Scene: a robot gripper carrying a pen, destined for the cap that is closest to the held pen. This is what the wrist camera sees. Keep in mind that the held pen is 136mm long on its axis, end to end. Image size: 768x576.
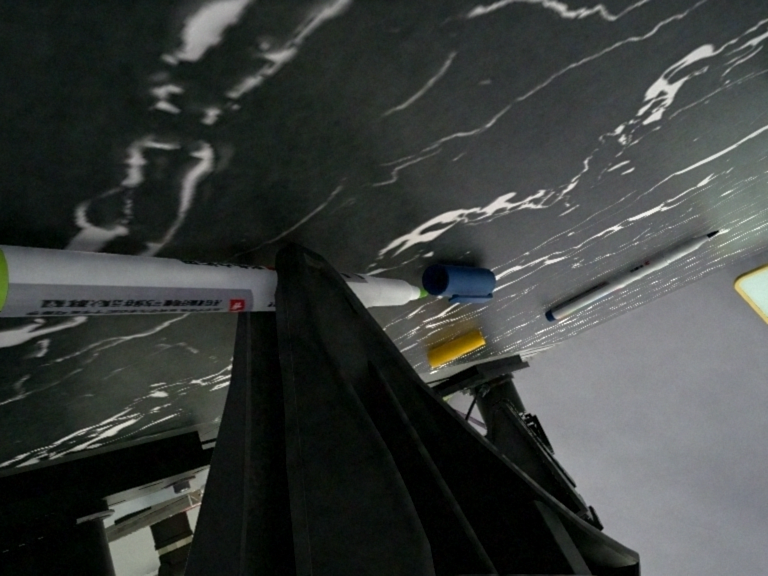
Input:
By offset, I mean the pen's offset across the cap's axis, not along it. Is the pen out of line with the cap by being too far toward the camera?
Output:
No
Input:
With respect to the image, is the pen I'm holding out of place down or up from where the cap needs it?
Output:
down
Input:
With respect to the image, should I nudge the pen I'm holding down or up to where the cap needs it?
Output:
up
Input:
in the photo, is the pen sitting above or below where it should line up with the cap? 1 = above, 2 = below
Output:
2
